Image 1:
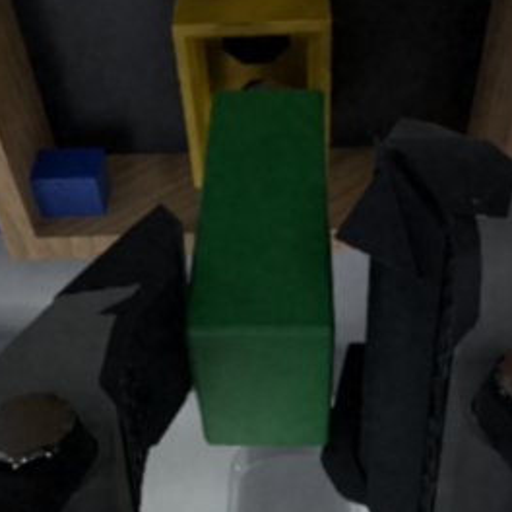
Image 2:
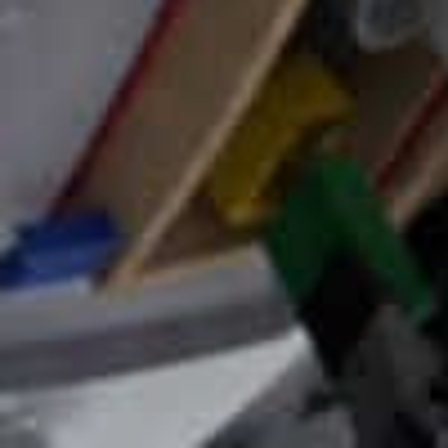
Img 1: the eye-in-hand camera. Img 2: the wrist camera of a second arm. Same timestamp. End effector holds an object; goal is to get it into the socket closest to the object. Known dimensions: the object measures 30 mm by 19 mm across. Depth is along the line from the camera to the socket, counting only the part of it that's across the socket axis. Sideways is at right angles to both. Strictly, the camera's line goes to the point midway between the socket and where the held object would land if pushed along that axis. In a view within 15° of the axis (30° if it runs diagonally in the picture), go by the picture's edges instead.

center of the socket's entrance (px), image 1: [256, 112]
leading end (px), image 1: [271, 125]
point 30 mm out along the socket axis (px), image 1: [256, 231]
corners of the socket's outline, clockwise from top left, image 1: [187, 37], [317, 33], [316, 176], [205, 179]
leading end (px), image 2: [294, 174]
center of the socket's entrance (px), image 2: [292, 167]
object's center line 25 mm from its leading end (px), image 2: [336, 247]
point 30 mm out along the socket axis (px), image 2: [345, 254]
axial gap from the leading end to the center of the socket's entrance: 0.9 mm
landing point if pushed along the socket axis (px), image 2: [293, 172]
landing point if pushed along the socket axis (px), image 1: [270, 122]
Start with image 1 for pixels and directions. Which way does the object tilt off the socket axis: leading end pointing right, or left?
right
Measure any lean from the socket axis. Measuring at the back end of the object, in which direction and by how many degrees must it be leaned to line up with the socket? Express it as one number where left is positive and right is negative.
-2°
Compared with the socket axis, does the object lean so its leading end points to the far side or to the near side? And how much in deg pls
0°
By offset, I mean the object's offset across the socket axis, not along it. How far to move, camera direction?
2.3 mm toward the camera.
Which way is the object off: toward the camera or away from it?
Away from the camera, 2.3 mm.
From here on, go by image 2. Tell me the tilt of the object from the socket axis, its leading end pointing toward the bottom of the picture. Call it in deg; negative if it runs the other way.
-1
